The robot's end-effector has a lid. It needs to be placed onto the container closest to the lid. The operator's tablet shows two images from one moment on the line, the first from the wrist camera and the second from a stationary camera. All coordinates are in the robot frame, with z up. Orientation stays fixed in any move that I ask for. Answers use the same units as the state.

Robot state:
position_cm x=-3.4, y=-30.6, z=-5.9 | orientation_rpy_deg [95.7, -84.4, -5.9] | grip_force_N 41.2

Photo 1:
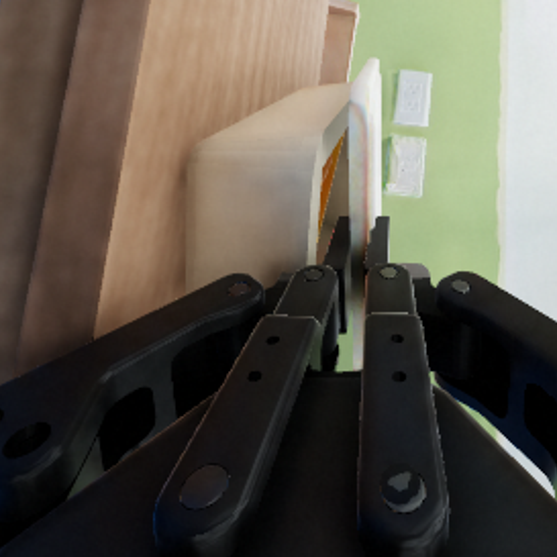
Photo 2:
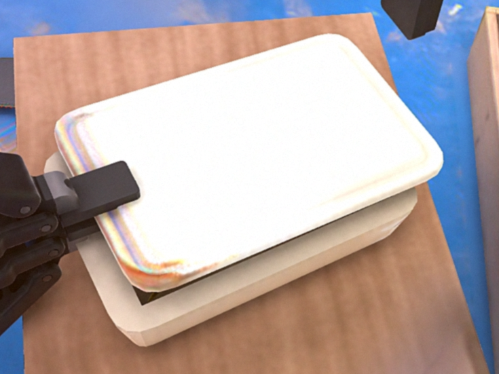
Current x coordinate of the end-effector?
-3.4 cm

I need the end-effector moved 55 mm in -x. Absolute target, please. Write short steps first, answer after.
Now at x=-3.4, y=-30.6, z=-5.9
Move by x=-5.5, y=0.0, z=0.0
x: -3.4 - 5.5 = -8.9
y: -30.6 + 0.0 = -30.6
z: -5.9 + 0.0 = -5.9
Final answer: x=-8.9, y=-30.6, z=-5.9
